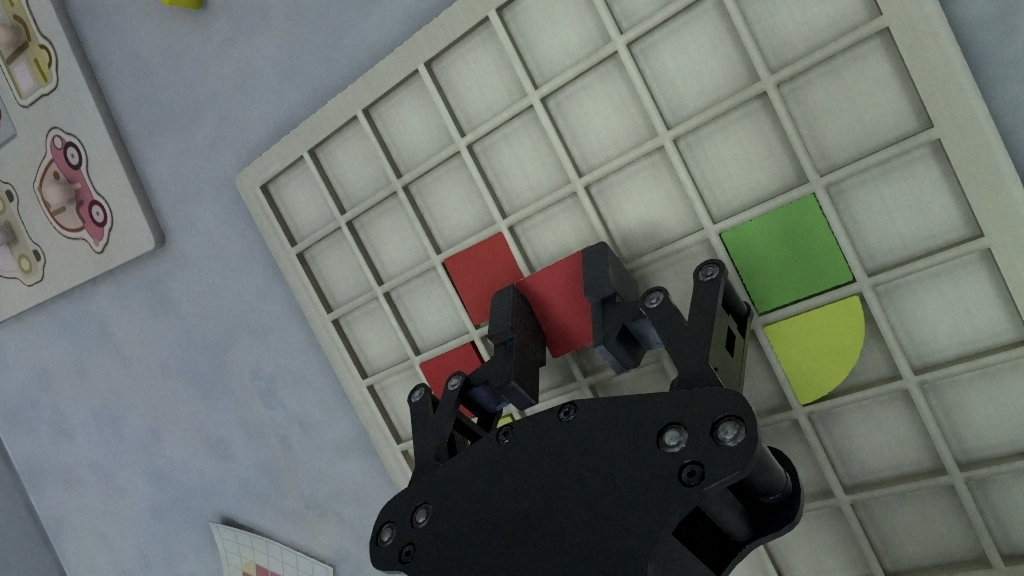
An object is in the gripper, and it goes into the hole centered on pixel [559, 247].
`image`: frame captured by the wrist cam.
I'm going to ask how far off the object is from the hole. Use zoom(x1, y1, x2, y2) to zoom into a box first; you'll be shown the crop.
zoom(450, 180, 740, 470)
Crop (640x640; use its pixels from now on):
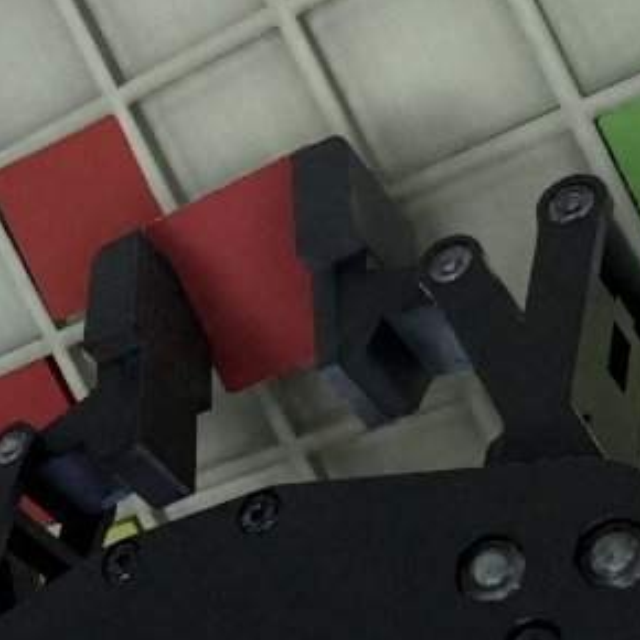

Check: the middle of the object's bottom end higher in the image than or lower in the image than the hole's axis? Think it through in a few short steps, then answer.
Leading end at (273, 268), hole at (241, 149)
Gap along the axis ≈ 14.7 mm
Pushed straight in, it lands at (305, 239)
Its miss has a component of 82.8 px toward the bottom of the picture
Scale that way ≈ 6.74 px/mm
Offset = 82.8 / 6.74 = 12.3 mm
Answer: lower
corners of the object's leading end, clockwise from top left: (150, 222), (312, 141), (402, 317), (235, 388)
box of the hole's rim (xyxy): [125, 23, 364, 266]
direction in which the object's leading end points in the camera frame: [0.37, -0.22, 0.91]
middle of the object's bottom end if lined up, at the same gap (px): (204, 172)
